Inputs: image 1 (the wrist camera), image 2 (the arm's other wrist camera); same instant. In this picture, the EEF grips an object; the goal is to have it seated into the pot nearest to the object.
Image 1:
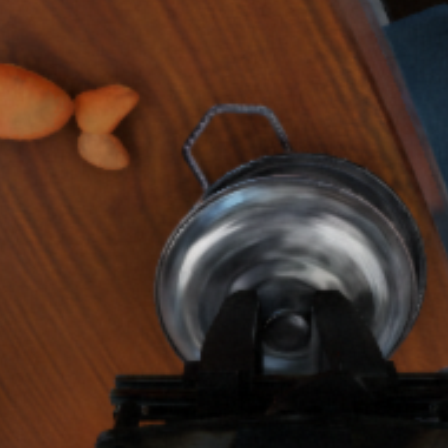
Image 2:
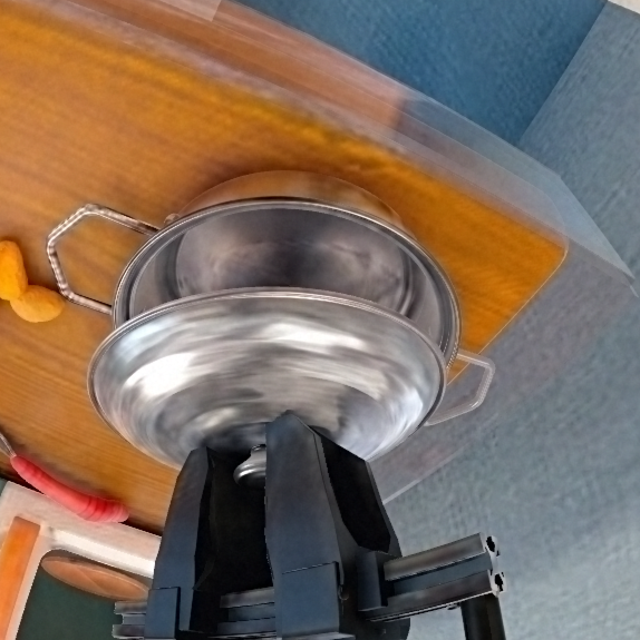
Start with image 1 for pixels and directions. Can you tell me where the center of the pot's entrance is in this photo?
(300, 281)
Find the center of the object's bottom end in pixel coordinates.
(287, 298)
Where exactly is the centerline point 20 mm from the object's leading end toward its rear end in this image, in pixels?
(288, 327)
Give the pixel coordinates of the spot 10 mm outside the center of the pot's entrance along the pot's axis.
(301, 290)
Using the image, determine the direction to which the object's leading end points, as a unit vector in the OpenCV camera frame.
[0.03, -0.55, 0.84]
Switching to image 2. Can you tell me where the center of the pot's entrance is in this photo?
(284, 352)
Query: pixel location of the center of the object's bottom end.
(268, 401)
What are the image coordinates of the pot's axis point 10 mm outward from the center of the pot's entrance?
(281, 379)
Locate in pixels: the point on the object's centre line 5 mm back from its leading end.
(269, 417)
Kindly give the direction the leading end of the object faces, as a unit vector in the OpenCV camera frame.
[0.00, -0.62, 0.78]
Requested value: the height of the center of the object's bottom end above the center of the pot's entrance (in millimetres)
14.6 mm
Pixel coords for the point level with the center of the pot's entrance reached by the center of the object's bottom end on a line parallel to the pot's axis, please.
(273, 361)
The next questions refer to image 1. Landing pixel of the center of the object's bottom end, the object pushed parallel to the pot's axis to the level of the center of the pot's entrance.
(287, 284)
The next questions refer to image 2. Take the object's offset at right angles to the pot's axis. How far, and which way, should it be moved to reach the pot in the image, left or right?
2.9 mm right
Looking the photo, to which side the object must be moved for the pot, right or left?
Right
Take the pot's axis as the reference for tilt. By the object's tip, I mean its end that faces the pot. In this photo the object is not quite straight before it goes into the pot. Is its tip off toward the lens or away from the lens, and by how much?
Toward the lens, 6°
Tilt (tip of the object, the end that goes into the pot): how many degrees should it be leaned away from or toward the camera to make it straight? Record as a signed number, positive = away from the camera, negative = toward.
6°
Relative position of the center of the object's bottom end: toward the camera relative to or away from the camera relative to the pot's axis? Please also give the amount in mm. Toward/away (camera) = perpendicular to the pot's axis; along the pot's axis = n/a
Away, 4.3 mm
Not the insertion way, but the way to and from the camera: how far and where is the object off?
4.3 mm too far from the camera
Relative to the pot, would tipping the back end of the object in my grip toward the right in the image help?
No
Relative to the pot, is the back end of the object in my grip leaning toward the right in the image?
Yes
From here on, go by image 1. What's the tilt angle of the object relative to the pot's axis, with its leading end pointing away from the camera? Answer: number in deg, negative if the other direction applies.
-8
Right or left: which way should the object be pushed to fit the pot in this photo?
It should be pushed to the right.
